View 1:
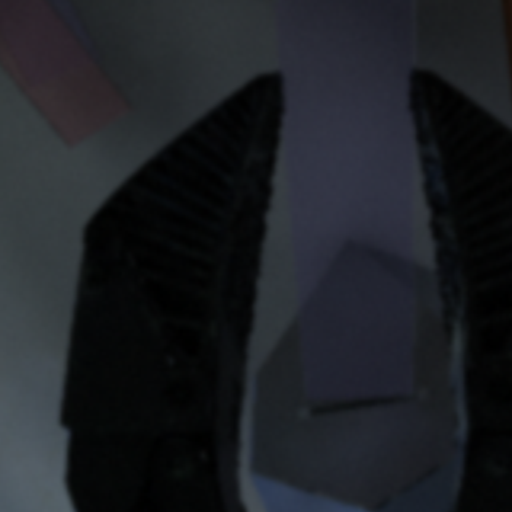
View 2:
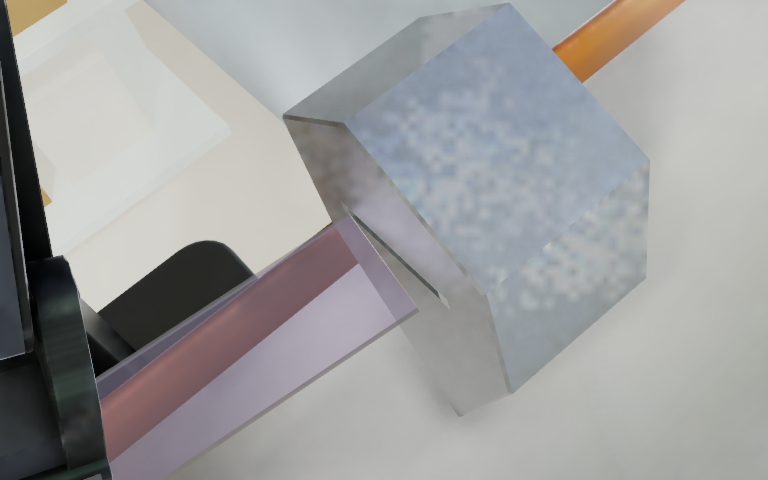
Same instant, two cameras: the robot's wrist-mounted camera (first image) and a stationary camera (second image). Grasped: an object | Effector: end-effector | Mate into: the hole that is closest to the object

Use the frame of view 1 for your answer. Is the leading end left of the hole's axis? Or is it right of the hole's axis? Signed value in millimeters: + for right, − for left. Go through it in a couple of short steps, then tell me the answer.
Leading end at (359, 398), hole at (362, 403)
Gap along the axis ≈ 2.6 mm
Pushed straight in, it lands at (361, 405)
Its miss has a component of 1.7 px left
Scale that way ≈ 3.73 px/mm
Offset = 1.7 / 3.73 = 0.5 mm
So: -0.5

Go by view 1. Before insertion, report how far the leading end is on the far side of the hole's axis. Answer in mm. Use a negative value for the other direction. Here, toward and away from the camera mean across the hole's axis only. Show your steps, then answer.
View 1: leading end at (359, 398), hole at (362, 403)
View 2: leading end at (382, 259), hole at (391, 251)
Let g be the gap along the axis, d the offset away from view 1's camera, and s the offset to the right in view 1
s ≈ -0.4 mm
In view 1 it looks 1.5 mm out along the axis: 0.69 g + 0.72 d = 1.5
In view 2 it looks 2.4 mm out along the axis: 0.98 g + 0.15 d + 0.15 s = 2.4
Solving: g = 2.6 mm, d = -0.4 mm
So: -0.4

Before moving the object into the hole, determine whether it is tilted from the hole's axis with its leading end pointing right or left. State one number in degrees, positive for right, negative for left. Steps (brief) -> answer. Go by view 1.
Leading end at (359, 398)
50 mm back along its center line: (353, 237)
If it were straight, that would be at (321, 248)
The difference has a component of 33.5 px right
At about 4.38 px/mm, that's 33.5 / 4.38 = 7.6 mm
Its rear end leans asin(7.6 / 50) = 9° that way, so its leading end points left
So: -9

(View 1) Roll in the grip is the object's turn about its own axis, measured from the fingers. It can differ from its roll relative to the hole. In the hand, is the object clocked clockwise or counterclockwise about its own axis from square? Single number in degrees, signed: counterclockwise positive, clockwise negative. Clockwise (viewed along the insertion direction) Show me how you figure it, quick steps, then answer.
Across its leading end, its midline runs from (307, 400) to (412, 395)
Square in the fingers, that would run from (307, 399) to (412, 397)
So it's rolled about 3° counterclockwise
So: 3

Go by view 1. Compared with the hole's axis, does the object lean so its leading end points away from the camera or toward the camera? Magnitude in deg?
Toward, 2°

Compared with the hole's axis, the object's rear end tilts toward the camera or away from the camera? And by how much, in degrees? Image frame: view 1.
Away, 2°
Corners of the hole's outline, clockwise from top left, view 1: (309, 408), (416, 390), (417, 398), (309, 416)
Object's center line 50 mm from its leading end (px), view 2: (163, 403)
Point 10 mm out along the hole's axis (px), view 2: (352, 282)
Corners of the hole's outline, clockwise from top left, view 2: (347, 207), (437, 291), (440, 300), (351, 216)
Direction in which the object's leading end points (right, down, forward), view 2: [0.83, -0.55, 0.08]
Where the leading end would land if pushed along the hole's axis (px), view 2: (392, 251)
